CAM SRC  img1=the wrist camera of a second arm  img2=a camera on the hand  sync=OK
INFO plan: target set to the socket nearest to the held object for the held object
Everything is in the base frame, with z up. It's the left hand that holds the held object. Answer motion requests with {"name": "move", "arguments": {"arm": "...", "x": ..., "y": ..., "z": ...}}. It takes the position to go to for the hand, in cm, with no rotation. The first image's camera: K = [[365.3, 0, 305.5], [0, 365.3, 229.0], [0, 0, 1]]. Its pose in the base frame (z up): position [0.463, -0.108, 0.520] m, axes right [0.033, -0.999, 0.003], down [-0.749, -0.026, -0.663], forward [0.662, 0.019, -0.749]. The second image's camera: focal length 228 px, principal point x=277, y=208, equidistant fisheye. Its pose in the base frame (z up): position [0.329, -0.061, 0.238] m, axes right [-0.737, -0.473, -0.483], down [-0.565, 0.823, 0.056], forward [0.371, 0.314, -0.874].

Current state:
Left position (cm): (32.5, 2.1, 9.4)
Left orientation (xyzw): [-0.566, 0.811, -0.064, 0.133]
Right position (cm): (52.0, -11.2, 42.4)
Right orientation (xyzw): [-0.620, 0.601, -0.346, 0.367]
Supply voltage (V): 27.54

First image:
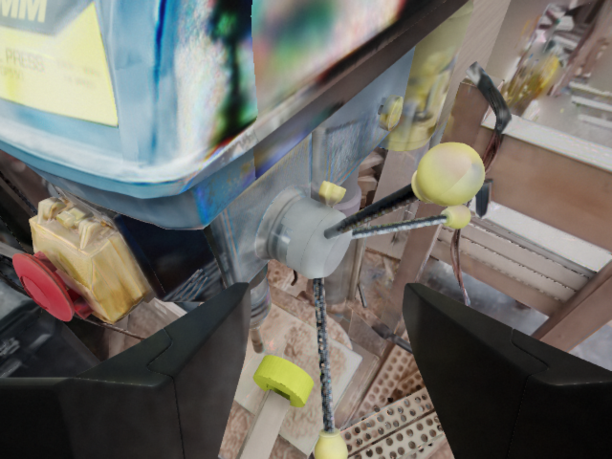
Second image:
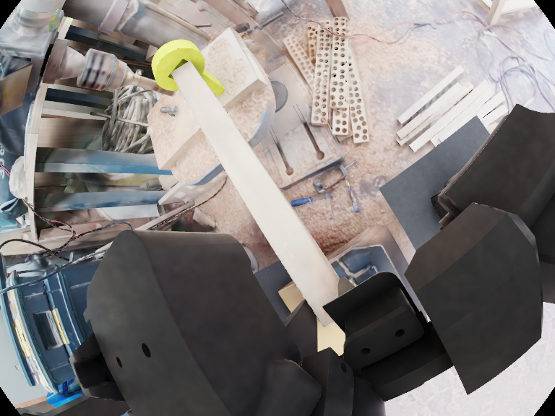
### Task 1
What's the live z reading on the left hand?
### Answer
9.4 cm
